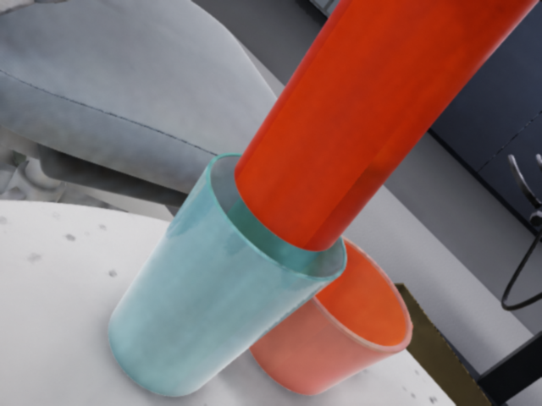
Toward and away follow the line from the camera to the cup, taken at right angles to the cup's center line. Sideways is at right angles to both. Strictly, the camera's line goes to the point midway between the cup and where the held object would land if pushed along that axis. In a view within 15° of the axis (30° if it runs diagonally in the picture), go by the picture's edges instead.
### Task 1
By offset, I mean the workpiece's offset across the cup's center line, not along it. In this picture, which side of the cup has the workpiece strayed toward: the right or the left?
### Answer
It has strayed toward the left.
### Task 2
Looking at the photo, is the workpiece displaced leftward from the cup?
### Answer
Yes
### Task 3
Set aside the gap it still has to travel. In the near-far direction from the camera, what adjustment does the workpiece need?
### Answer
Move it farther from the camera.
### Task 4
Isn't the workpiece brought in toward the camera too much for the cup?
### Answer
Yes
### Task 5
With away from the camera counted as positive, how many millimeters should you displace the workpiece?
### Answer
1.7 mm
